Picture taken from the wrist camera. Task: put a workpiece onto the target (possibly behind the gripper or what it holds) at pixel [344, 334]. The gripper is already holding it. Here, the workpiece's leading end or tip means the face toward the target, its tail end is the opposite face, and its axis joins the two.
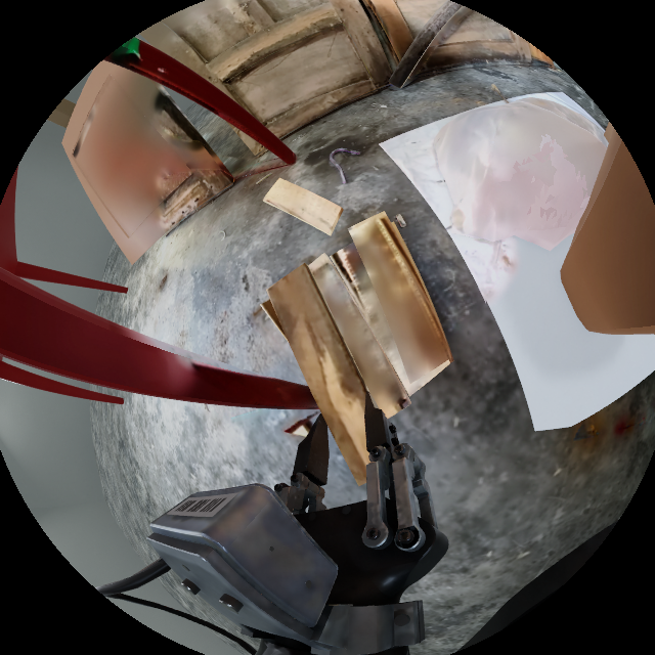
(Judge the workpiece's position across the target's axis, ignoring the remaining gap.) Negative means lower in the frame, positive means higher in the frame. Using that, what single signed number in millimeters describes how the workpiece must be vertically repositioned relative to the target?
+35.9 mm
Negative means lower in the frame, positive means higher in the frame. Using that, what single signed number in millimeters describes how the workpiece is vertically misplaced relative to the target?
-35.9 mm
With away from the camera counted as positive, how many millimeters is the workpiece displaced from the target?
-24.9 mm
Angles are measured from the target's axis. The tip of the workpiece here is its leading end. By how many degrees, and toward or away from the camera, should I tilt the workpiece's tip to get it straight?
4 degrees, toward the camera.
